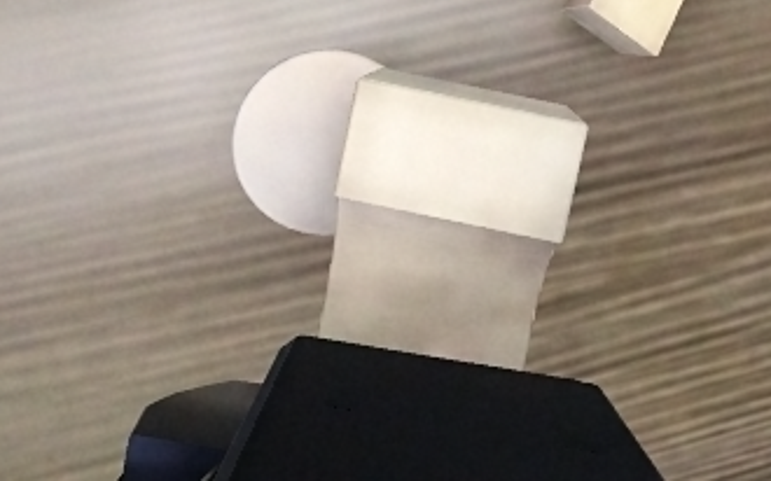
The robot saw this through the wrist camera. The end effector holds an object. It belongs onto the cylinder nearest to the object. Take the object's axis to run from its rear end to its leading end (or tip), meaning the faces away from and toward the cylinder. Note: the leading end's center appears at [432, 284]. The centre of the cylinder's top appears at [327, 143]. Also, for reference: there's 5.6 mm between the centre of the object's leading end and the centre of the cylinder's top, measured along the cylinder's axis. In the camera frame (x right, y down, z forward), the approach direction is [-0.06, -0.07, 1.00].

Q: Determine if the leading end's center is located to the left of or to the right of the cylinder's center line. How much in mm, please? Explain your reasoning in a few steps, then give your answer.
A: Leading end at [432, 284], cylinder at [327, 143]
Gap along the axis ≈ 5.6 mm
Pushed straight on, it lands at [429, 275]
Its miss has a component of 100.9 px right
Scale that way ≈ 6.38 px/mm
Offset = 100.9 / 6.38 = 15.8 mm
Answer: right, 15.8 mm
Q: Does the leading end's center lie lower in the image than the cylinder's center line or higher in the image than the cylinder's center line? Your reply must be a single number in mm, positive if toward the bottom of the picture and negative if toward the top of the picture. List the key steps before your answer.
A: Leading end at [432, 284], cylinder at [327, 143]
Gap along the axis ≈ 5.6 mm
Pushed straight on, it lands at [429, 275]
Its miss has a component of 133.4 px toward the bottom of the picture
Scale that way ≈ 6.32 px/mm
Offset = 133.4 / 6.32 = 21.1 mm
Answer: 21.1
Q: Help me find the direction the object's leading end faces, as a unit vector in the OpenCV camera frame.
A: [0.07, -0.07, 1.00]
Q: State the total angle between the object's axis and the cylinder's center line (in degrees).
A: 7°
